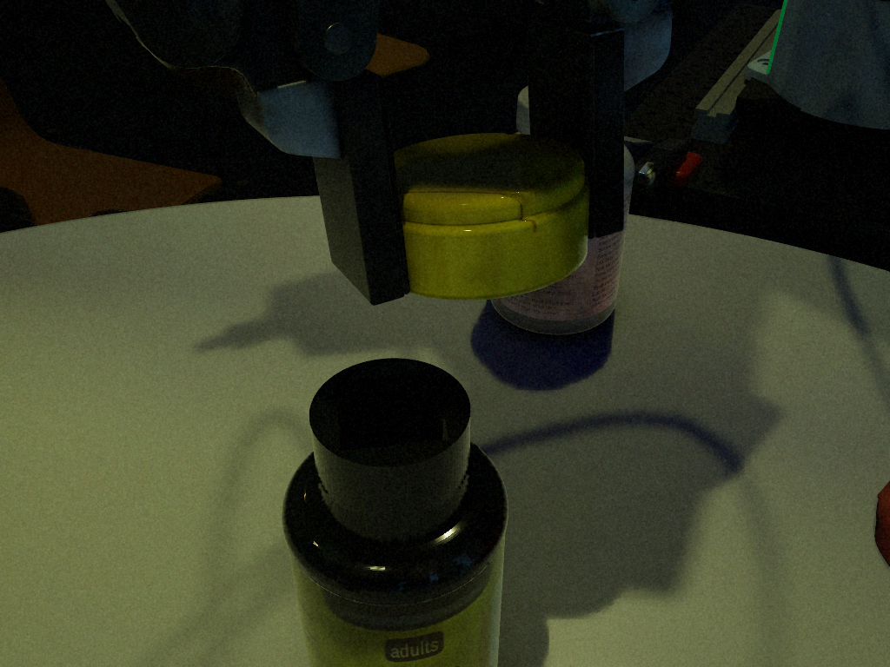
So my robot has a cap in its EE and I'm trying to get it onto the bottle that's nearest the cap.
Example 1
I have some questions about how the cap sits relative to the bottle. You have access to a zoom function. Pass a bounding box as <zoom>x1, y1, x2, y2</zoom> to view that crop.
<zoom>230, 130, 760, 660</zoom>
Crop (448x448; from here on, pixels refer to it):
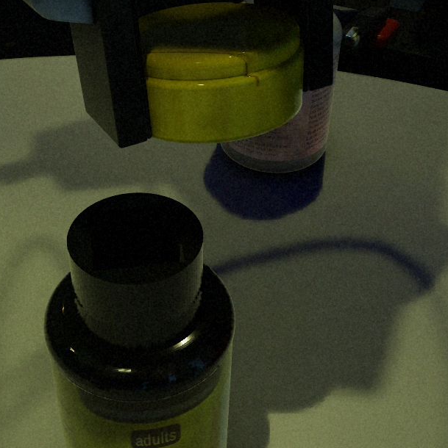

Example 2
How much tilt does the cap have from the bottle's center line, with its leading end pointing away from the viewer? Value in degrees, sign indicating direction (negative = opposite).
-8

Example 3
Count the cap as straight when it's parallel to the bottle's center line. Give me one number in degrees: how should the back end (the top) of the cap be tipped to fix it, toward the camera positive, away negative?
+8°

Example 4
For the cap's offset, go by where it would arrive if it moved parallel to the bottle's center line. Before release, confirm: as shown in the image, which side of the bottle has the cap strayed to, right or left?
Right

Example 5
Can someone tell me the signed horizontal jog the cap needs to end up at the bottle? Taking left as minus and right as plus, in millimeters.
-18 mm

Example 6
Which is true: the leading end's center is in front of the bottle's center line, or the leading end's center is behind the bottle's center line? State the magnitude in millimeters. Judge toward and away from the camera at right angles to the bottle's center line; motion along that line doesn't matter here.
behind, 7 mm

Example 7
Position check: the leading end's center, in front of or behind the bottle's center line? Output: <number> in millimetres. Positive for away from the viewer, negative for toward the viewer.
7

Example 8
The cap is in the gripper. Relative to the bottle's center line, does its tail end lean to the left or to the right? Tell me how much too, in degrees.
left, 4°
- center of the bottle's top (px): (134,235)
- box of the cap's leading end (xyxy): [121, 69, 301, 143]
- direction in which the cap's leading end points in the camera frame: [0.08, 0.87, 0.48]
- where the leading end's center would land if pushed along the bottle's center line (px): (208,213)
